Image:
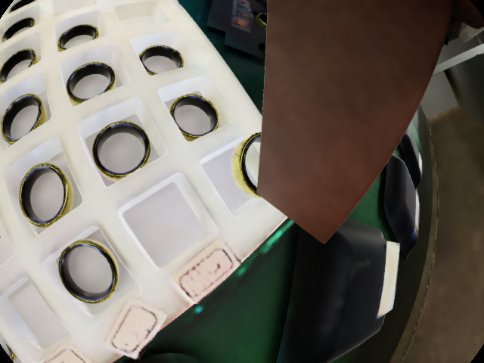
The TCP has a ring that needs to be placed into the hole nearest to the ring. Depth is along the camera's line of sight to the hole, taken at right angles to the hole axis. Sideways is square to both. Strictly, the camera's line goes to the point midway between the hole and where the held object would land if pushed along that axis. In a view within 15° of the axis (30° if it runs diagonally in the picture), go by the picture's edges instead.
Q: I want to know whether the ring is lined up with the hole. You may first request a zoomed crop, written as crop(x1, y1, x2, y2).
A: crop(160, 110, 330, 280)
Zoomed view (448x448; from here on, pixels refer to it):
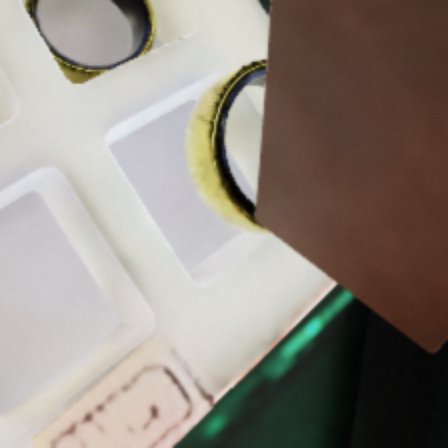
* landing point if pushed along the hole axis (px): [216, 171]
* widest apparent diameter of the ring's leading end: 165 px
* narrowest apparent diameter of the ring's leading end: 135 px
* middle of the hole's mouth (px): [215, 171]
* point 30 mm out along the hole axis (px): [346, 109]
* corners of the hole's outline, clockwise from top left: [101, 136], [229, 67], [309, 200], [200, 291]
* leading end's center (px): [257, 151]
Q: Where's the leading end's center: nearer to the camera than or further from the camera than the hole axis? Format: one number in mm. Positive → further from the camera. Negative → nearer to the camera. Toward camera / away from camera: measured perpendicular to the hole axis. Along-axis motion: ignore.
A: 0.1
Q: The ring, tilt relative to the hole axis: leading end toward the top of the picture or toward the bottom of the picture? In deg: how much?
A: 7 degrees up
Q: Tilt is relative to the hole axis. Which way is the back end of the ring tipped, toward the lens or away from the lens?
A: Toward the lens
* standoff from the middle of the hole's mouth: 11.7 mm
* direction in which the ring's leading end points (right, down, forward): [-0.50, 0.07, 0.86]
